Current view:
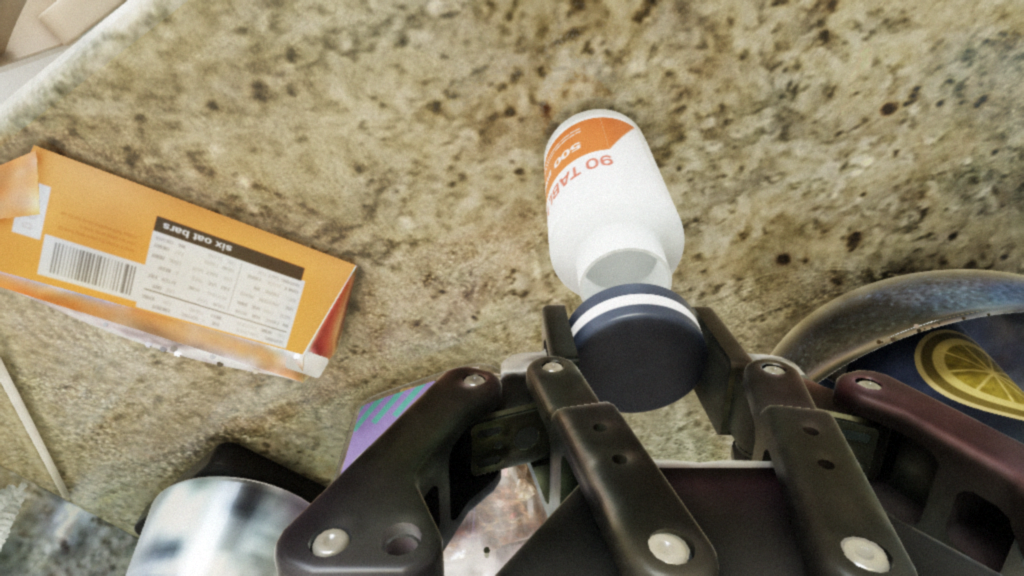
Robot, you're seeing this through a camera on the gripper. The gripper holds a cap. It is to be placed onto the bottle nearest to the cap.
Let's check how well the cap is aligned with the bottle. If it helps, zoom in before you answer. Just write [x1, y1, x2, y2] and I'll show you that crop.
[540, 220, 740, 420]
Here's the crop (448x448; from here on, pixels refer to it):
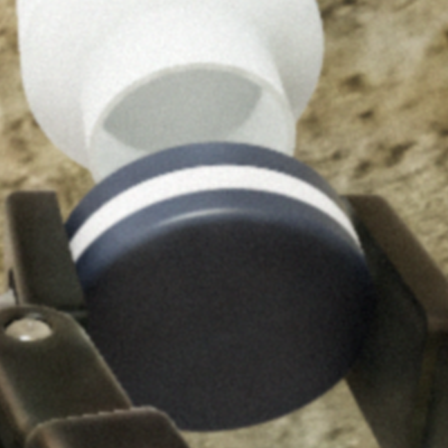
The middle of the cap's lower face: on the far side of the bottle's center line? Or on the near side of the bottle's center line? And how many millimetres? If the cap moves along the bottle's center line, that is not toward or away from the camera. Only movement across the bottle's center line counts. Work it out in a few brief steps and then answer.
Leading end at (200,257), bottle at (191,147)
Gap along the axis ≈ 26.8 mm
Pushed straight on, it lands at (174,137)
Its miss has a component of 14.0 px to the near side
Scale that way ≈ 5.1 px/mm
Offset = 14.0 / 5.1 = 2.7 mm
=> near side, 2.7 mm
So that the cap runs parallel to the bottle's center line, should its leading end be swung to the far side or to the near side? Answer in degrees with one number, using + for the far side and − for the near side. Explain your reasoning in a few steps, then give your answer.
If it were straight, the cap would be seen about 44° from end-on
It's seen about 43° from end-on
Its tail end leans 44 - 43 = 1° to the near side, so its leading end points to the far side
=> -1
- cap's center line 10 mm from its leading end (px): (212,309)
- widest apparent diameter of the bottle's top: 207 px
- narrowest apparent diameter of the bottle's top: 157 px
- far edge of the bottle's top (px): (208,222)
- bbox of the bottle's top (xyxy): [88, 63, 295, 224]
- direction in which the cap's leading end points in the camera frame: [0.02, -0.60, 0.80]
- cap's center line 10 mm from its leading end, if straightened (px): (212,309)
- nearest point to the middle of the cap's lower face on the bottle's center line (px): (219,268)
